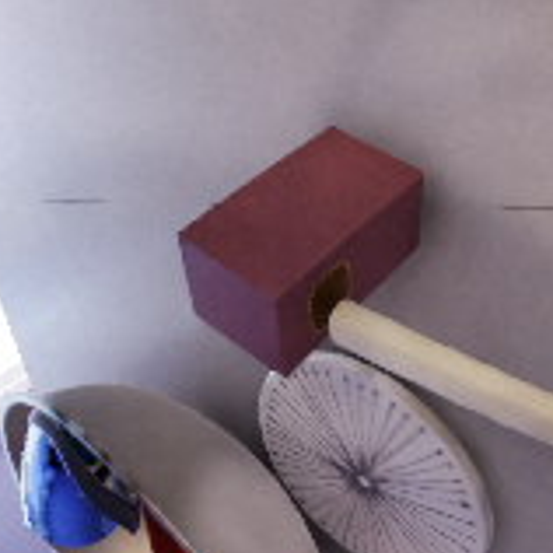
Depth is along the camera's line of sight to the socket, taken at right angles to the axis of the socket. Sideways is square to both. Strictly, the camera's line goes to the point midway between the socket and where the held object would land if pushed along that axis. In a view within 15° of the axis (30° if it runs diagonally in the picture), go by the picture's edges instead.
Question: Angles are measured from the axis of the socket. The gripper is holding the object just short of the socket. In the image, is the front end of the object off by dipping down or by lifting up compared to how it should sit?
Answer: down
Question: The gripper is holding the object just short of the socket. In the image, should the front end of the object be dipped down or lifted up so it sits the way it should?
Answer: up
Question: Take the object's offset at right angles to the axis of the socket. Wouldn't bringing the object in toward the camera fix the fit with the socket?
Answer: No
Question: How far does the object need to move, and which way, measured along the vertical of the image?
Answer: 4 mm toward the top
